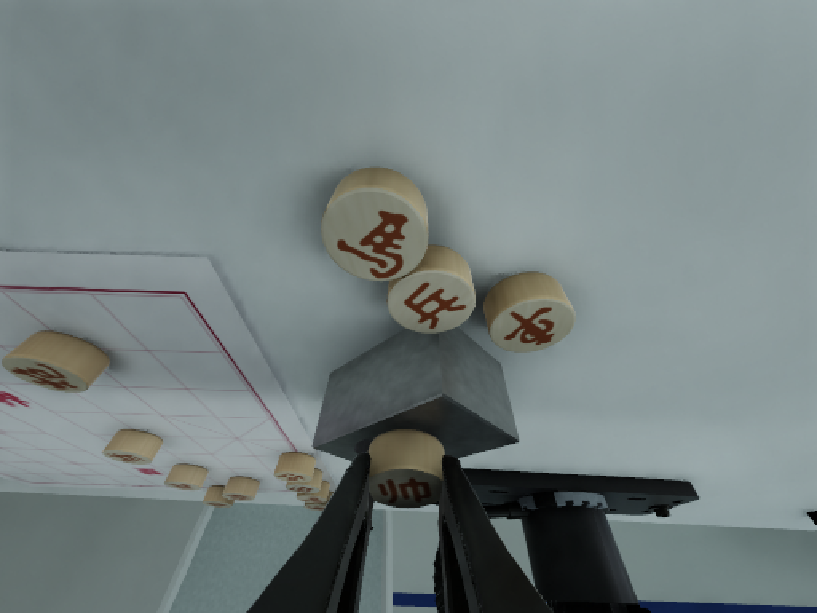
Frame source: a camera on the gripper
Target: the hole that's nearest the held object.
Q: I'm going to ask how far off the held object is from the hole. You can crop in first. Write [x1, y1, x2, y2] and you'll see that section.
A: [320, 310, 530, 520]
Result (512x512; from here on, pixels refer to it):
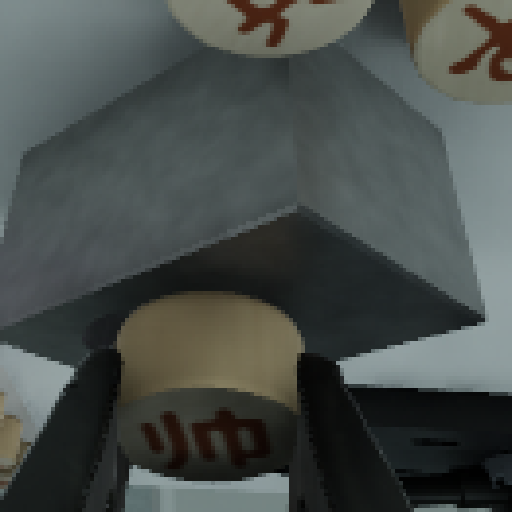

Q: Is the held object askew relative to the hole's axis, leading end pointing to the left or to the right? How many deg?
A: 0 degrees

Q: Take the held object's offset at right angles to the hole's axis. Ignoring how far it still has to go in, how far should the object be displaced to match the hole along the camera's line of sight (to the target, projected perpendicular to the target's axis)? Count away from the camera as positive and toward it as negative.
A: +13.7 mm

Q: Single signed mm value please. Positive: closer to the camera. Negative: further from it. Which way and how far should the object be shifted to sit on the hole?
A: -13.7

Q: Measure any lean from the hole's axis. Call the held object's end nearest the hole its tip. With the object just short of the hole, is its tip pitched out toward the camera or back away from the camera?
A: Back away from the camera

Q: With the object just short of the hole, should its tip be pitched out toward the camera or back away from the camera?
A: Out toward the camera

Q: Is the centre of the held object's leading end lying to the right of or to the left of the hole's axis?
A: right

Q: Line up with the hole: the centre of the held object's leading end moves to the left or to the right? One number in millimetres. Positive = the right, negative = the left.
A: -4.5
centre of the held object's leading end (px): (209, 340)
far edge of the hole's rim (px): (178, 375)
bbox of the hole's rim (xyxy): [81, 306, 274, 375]
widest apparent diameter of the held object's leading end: 184 px
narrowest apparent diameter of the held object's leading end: 100 px
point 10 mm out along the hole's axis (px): (174, 417)
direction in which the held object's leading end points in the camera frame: [0.02, -0.56, 0.83]
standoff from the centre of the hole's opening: 4.0 mm
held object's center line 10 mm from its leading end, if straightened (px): (207, 424)
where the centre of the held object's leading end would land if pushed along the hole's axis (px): (210, 309)
